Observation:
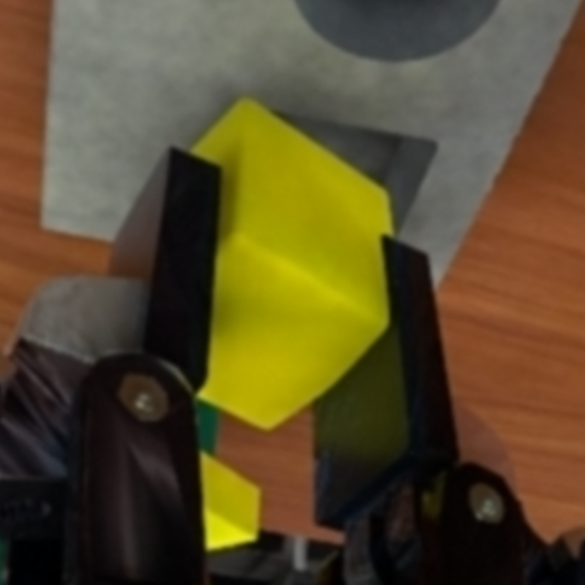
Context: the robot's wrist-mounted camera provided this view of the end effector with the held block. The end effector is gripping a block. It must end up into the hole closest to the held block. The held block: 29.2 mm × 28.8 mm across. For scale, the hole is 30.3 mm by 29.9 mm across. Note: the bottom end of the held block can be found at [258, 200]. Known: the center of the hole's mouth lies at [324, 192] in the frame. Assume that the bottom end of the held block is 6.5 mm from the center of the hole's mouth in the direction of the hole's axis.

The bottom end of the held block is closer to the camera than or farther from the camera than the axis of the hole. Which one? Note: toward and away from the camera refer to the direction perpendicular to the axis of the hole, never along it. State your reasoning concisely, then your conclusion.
Leading end at [258, 200], hole at [324, 192]
Gap along the axis ≈ 6.5 mm
Pushed straight in, it lands at [260, 171]
Its miss has a component of 19.1 px closer to the camera
Scale that way ≈ 4.38 px/mm
Offset = 19.1 / 4.38 = 4.4 mm
Final answer: Closer
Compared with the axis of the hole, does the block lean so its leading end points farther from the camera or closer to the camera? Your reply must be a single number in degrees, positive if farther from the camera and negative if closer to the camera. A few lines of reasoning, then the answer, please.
If it were straight, the block would be seen about 46° from end-on
It's seen about 40° from end-on
Its back end leans 46 - 40 = 6° closer to the camera, so its leading end points farther from the camera
Final answer: 6
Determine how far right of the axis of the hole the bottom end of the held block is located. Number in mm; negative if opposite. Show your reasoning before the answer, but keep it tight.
Leading end at [258, 200], hole at [324, 192]
Gap along the axis ≈ 6.5 mm
Pushed straight in, it lands at [260, 171]
Its miss has a component of 64.6 px left
Scale that way ≈ 6.18 px/mm
Offset = 64.6 / 6.18 = 10.5 mm
Final answer: -10.5
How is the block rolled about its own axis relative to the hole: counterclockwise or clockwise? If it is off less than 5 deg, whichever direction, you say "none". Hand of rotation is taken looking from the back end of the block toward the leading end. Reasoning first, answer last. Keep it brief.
Across its leading end, its midline runs from [183, 153] to [327, 243]
Matched to the hole, that would run from [167, 184] to [347, 215]
So it's rolled about 27° clockwise
Final answer: Clockwise
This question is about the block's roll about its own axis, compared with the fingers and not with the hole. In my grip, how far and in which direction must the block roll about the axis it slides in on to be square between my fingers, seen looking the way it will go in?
10° counterclockwise
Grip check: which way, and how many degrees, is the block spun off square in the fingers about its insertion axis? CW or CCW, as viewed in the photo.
CW 10°
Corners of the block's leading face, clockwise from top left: [244, 90], [390, 190], [270, 291], [130, 209]
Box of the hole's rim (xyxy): [219, 107, 440, 264]
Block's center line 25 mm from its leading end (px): [253, 320]
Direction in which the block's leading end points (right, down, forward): [0.08, -0.55, 0.83]
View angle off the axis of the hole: 45 deg
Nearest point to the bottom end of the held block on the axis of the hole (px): [324, 221]
